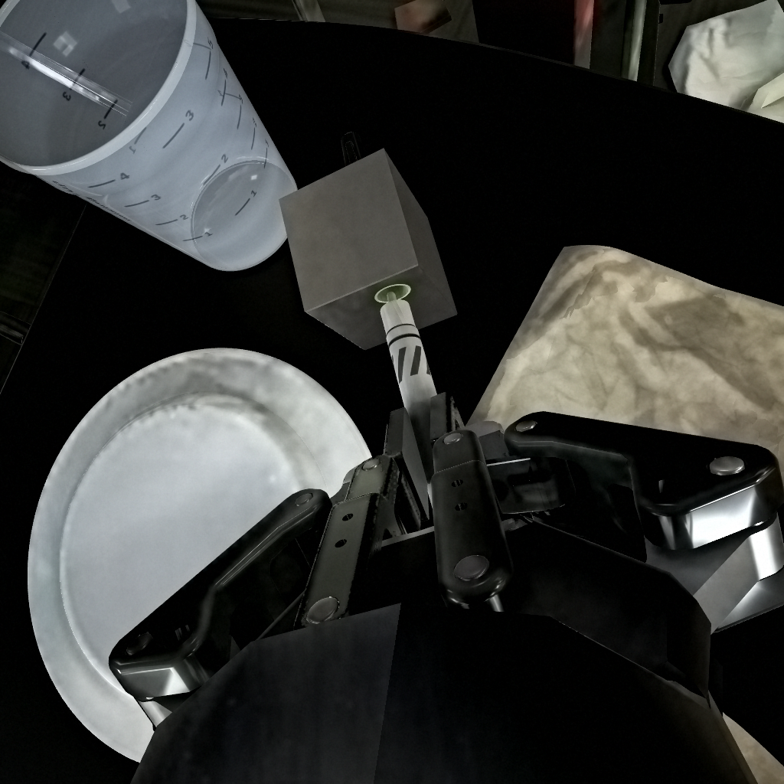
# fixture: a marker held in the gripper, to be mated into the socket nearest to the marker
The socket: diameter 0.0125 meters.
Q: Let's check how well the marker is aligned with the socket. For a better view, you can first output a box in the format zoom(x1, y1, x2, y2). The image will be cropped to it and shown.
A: zoom(320, 250, 470, 400)
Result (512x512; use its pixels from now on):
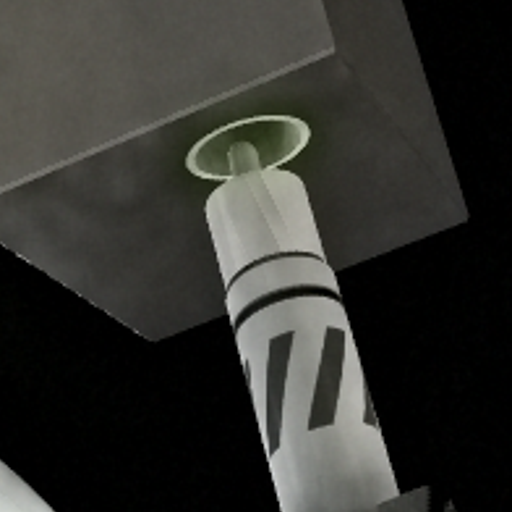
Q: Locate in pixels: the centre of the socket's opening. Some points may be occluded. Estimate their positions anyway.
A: (248, 148)
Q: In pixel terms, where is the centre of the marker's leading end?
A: (239, 143)
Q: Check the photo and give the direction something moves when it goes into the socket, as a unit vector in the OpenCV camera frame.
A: [-0.25, -0.93, 0.28]
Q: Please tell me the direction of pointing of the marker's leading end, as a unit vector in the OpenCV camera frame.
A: [-0.23, -0.88, 0.41]
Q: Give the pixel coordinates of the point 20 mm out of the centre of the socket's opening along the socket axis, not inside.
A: (293, 309)
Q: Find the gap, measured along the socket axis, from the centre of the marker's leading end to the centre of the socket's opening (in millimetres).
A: 2 mm
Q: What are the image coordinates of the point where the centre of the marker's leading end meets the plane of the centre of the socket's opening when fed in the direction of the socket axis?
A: (234, 126)
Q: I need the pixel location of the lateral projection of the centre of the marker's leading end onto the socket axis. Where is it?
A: (252, 165)
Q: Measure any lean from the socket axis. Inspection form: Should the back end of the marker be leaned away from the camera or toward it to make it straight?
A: The back end should be leaned 8° away from the camera.
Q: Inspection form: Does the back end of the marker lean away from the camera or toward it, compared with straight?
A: The back end leans 8° toward the camera.
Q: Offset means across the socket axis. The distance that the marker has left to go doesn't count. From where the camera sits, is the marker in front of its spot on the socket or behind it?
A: in front
